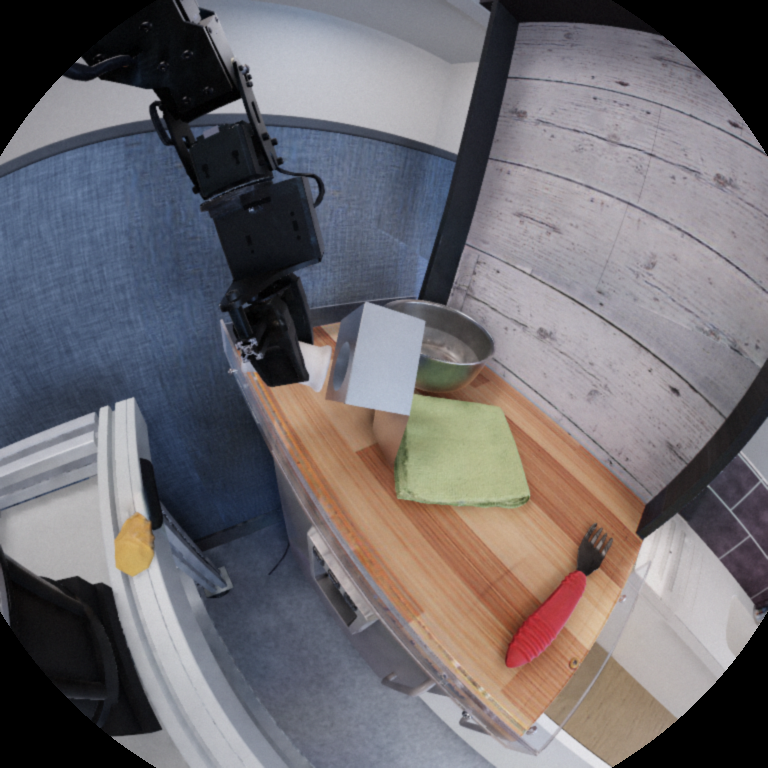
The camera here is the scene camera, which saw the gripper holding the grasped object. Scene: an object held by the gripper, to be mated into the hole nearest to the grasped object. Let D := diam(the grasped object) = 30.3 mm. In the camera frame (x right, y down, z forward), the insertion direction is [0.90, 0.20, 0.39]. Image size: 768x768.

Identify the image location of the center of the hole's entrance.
(340, 366)
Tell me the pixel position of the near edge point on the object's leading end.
(328, 370)
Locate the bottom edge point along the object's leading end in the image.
(319, 392)
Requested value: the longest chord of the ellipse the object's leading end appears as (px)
48 px
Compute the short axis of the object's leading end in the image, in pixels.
6 px
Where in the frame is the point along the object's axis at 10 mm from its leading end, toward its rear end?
(310, 365)
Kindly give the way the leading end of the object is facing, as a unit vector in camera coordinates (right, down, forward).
[0.92, 0.25, 0.31]
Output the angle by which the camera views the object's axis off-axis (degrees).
83 deg
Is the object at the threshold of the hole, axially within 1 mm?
no
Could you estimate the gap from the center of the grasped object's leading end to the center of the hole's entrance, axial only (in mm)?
8.1 mm
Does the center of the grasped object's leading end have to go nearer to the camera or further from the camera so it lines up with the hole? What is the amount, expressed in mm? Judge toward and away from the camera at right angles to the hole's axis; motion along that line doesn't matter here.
Can't tell exactly from this view: somewhere between 10.0 mm nearer and 1.0 mm further. I'd look again from closer, or from another side.
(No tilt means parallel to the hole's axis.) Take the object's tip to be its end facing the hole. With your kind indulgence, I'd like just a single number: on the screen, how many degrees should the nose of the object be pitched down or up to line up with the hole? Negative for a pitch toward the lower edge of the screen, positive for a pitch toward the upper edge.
+3°
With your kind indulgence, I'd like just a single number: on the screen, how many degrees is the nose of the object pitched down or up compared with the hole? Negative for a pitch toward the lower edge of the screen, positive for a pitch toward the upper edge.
-3°
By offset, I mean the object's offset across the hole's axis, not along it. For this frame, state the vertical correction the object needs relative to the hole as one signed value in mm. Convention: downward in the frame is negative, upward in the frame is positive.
+4.1 mm
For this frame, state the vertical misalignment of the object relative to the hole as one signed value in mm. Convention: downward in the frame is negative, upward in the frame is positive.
-4.1 mm
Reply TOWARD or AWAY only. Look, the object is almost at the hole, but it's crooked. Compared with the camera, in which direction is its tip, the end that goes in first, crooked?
TOWARD
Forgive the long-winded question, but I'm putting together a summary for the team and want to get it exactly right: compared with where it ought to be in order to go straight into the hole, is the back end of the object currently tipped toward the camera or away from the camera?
Away
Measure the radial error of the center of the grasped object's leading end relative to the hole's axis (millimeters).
6.8 mm
